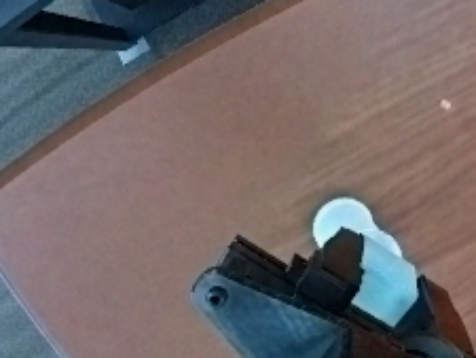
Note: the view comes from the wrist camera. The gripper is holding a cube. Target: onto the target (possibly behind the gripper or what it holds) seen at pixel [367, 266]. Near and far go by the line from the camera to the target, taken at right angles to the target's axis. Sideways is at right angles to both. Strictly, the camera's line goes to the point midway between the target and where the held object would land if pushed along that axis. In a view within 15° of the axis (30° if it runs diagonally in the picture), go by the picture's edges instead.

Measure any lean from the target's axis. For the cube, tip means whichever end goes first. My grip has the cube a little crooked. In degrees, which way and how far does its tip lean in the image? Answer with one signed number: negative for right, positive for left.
-15°
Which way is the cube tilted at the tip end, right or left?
Right
